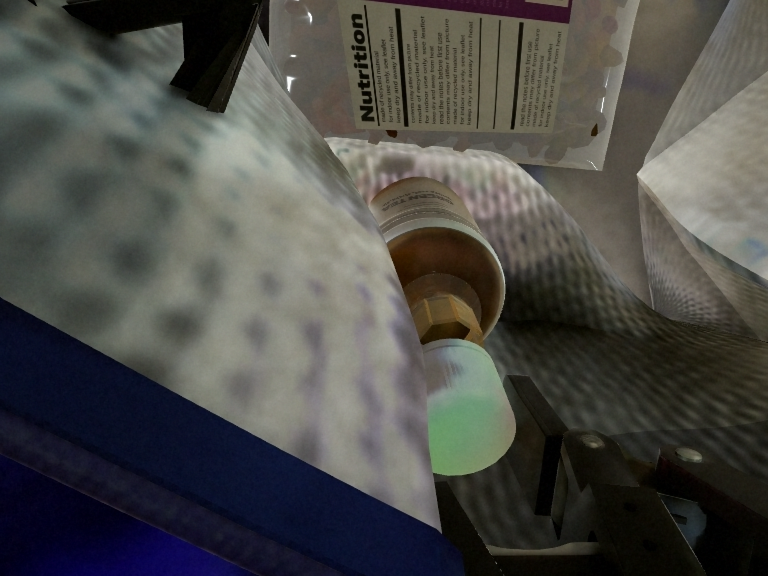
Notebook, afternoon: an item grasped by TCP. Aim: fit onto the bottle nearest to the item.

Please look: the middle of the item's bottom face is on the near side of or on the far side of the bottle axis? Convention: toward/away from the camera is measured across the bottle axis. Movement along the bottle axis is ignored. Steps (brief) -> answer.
Leading end at (444, 379), bottle at (448, 351)
Gap along the axis ≈ 23.2 mm
Pushed straight on, it lands at (436, 345)
Its miss has a component of 8.7 px to the near side
Scale that way ≈ 2.66 px/mm
Offset = 8.7 / 2.66 = 3.3 mm
Answer: near side
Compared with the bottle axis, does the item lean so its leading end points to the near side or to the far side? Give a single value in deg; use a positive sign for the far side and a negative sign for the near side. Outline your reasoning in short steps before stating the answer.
Leading end at (444, 379)
20 mm back along its center line: (454, 428)
If it were straight, that would be at (453, 416)
The difference has a component of 12.9 px to the far side
At about 3.18 px/mm, that's 12.9 / 3.18 = 4.1 mm
Its back end leans asin(4.1 / 20) = 12° that way, so its leading end points to the near side
Answer: -12
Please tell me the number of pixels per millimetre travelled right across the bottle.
3.0
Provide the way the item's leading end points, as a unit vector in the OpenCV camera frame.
[-0.04, -0.53, 0.85]
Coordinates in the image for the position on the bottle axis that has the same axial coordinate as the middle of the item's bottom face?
(457, 386)
